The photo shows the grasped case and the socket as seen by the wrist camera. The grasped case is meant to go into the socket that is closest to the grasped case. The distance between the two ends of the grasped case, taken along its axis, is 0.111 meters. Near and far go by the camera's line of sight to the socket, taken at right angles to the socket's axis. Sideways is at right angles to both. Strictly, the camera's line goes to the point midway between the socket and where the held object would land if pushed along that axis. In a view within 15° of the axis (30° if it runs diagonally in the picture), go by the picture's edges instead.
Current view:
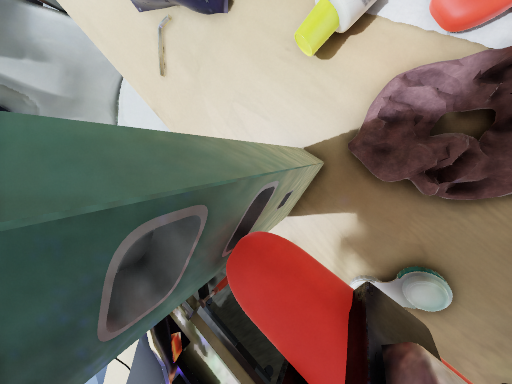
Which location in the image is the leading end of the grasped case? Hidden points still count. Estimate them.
[236, 247]
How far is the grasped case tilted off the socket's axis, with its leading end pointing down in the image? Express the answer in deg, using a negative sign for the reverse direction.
1
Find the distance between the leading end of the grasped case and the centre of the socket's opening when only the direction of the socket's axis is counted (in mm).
2.5
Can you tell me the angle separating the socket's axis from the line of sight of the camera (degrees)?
76
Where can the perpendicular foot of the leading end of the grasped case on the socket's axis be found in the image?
[253, 224]
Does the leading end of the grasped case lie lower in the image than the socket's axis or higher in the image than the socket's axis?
Lower
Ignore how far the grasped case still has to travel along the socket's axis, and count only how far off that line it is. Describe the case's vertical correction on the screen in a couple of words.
Move it up
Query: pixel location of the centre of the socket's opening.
[249, 220]
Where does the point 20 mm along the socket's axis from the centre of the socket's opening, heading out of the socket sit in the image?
[284, 250]
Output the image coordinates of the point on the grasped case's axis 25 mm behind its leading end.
[278, 287]
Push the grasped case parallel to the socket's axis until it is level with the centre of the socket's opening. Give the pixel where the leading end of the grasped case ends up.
[232, 244]
